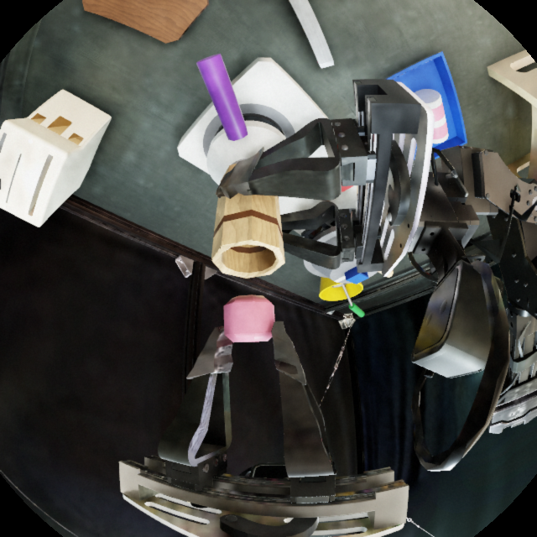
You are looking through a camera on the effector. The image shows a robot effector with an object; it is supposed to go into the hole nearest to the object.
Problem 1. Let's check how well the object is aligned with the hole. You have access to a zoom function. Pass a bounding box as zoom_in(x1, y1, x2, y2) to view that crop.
zoom_in(160, 210, 330, 380)
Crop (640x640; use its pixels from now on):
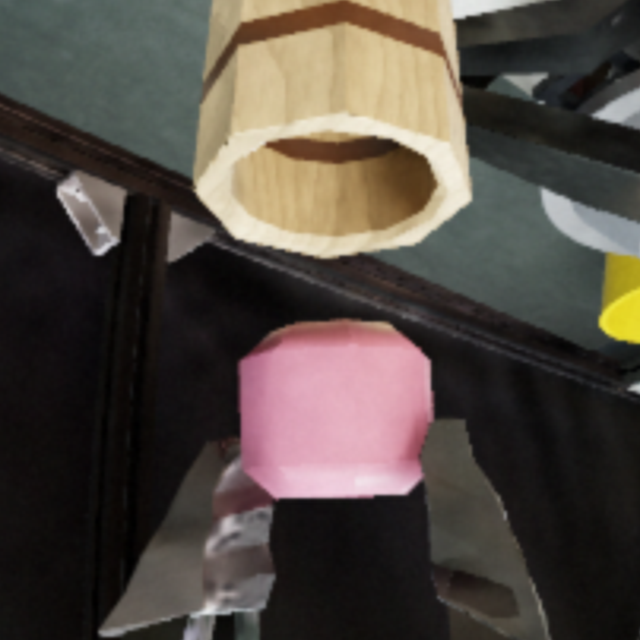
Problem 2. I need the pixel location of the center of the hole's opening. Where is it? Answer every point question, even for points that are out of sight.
(333, 195)
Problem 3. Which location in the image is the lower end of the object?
(335, 332)
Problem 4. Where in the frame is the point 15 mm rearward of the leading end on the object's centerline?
(338, 430)
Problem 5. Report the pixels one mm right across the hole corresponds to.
6.2
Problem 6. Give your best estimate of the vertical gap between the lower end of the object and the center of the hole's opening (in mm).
23
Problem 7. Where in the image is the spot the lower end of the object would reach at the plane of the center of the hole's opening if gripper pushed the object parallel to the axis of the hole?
(333, 204)
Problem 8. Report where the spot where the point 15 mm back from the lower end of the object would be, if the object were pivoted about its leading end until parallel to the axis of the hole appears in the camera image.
(336, 426)
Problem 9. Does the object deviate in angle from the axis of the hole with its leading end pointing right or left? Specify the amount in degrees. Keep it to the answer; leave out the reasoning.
1° left
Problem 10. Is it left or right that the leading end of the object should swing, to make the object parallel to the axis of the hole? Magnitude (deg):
1° right
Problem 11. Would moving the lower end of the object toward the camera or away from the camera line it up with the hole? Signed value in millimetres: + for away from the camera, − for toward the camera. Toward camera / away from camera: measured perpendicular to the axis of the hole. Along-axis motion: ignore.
-3
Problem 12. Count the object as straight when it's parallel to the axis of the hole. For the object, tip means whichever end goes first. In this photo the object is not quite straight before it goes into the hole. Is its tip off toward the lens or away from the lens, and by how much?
Toward the lens, 11°
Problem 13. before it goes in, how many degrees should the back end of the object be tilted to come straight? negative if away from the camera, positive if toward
+11°
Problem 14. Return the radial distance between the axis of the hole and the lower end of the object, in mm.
3
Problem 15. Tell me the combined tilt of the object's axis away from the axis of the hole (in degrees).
12
